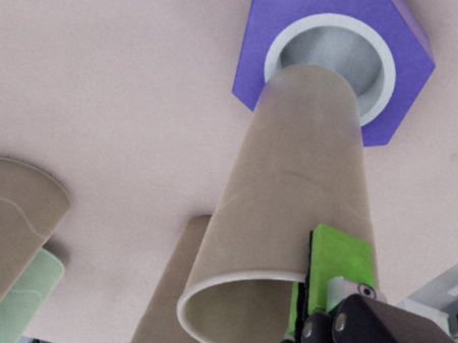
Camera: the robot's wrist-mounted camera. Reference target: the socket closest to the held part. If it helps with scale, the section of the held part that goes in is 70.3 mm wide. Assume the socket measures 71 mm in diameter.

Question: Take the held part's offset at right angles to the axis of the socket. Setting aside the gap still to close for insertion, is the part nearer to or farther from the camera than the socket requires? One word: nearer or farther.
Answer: farther
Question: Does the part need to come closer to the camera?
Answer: Yes.
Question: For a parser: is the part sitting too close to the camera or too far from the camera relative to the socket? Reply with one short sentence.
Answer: It is too far from the camera.
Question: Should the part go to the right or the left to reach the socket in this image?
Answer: The right
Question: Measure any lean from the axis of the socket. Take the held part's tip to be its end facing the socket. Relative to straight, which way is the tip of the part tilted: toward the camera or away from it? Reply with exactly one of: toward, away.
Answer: toward
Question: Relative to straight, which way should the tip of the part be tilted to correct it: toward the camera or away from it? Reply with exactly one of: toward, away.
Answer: away
